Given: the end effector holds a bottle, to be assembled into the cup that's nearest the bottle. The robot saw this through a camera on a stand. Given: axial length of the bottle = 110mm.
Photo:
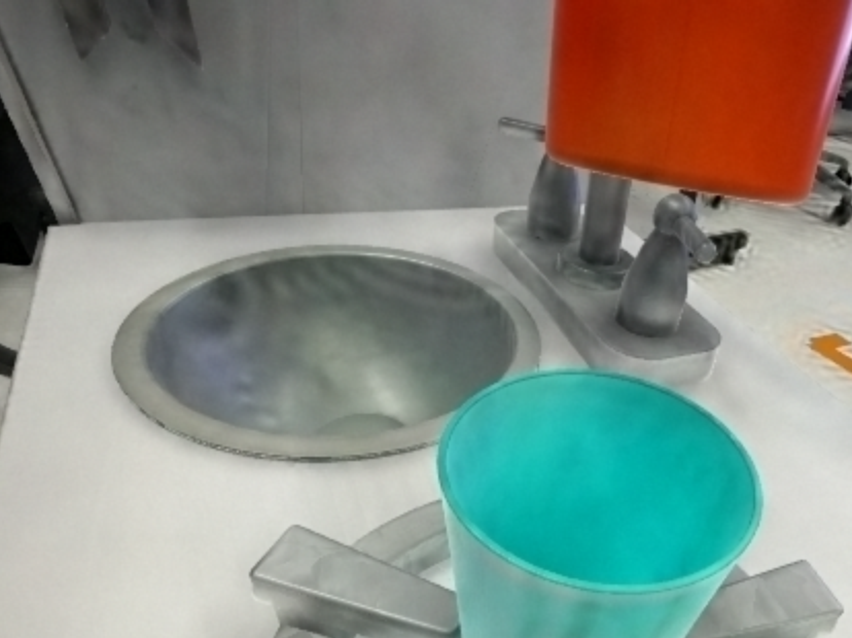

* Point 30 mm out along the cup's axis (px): [647, 262]
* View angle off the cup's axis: 50°
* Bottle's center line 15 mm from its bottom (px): [702, 44]
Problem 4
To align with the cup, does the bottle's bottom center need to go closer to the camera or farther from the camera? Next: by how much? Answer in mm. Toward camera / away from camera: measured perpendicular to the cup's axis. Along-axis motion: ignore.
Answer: Closer, 19.6 mm
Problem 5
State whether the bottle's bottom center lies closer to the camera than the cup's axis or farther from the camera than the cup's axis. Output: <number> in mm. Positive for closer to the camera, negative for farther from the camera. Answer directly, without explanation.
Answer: -19.6
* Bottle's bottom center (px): [672, 182]
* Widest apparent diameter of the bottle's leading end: 265 px
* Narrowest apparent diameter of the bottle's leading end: 10 px
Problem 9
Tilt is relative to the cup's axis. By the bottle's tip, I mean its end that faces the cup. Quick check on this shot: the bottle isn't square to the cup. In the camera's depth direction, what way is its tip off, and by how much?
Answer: Toward the camera, 14°
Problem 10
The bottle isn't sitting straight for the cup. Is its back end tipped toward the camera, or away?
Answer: Away
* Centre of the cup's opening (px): [602, 458]
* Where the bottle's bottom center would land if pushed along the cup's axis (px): [624, 388]
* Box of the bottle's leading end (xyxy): [543, 159, 803, 208]
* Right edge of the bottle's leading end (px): [802, 206]
